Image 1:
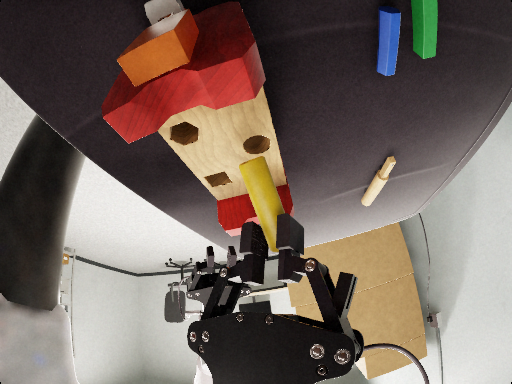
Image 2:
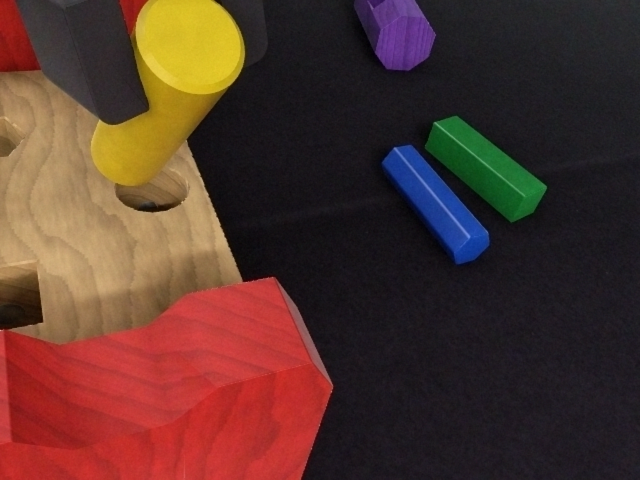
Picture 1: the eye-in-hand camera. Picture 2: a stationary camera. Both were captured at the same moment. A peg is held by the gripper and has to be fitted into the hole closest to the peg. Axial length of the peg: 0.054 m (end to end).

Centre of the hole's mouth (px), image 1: [256, 145]
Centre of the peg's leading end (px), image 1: [250, 160]
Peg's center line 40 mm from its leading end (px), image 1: [275, 225]
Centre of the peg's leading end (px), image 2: [128, 152]
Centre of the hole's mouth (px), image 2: [152, 187]
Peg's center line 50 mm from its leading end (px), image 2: [186, 50]
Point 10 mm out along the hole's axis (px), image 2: [151, 153]
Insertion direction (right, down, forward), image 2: [-0.17, 0.70, 0.70]
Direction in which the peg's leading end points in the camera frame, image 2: [-0.45, 0.17, 0.88]
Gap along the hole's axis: 10 mm
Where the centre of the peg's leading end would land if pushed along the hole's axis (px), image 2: [130, 187]
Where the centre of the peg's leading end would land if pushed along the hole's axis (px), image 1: [248, 146]

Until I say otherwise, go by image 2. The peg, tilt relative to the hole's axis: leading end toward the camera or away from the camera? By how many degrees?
Away, 34.9°

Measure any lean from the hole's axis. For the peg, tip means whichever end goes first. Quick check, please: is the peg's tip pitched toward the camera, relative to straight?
No

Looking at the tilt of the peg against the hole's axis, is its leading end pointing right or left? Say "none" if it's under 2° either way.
Left

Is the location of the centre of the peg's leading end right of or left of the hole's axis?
Left

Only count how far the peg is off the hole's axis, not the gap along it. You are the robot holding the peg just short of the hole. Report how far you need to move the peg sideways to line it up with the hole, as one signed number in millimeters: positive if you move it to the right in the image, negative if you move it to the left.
+5 mm
